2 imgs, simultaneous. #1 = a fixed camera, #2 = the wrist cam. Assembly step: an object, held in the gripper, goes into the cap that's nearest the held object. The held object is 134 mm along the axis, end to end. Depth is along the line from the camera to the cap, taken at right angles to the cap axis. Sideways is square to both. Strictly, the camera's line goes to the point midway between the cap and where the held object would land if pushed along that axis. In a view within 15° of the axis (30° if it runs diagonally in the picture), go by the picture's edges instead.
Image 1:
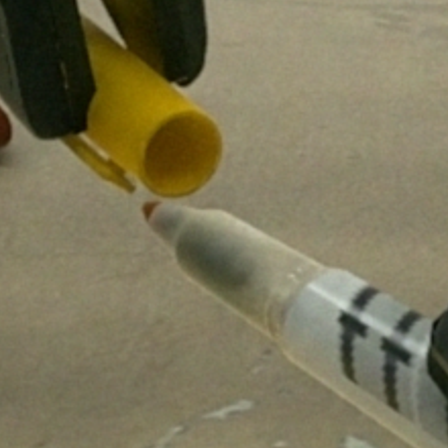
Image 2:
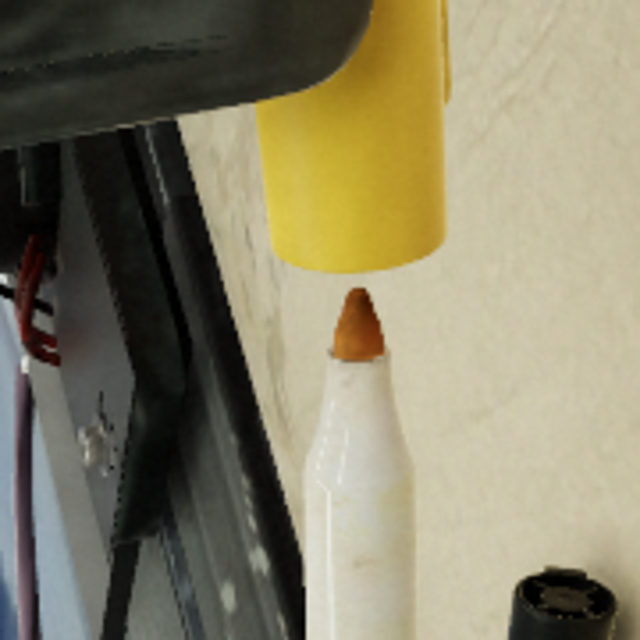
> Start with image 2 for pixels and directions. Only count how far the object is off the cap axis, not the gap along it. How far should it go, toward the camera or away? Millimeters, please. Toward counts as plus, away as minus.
+8 mm

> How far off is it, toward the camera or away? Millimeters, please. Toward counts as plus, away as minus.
-8 mm

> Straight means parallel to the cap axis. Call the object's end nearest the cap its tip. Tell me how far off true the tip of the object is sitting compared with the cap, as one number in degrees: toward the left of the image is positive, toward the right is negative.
-4°

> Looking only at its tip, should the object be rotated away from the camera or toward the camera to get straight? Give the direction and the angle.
Toward the camera, 5°

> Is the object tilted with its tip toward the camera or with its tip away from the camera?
It's tilted 5° with its tip away from the camera.
